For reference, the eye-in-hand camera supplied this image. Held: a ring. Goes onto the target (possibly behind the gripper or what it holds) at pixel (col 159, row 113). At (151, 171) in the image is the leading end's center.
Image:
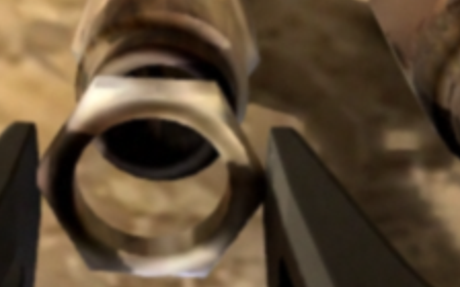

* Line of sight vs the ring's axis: 31°
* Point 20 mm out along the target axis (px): (151, 195)
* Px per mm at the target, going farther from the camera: 6.6
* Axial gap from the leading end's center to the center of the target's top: 11.6 mm
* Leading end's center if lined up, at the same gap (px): (155, 157)
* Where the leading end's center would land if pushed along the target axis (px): (156, 125)
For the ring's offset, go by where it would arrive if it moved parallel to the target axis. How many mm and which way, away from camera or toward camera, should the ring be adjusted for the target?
1.9 mm toward the camera.
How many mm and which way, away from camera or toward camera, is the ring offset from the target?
1.9 mm away from the camera.
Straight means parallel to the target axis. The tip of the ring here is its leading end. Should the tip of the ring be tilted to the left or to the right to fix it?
The tip should be tilted to the right.
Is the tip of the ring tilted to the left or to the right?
The tip is tilted to the left.
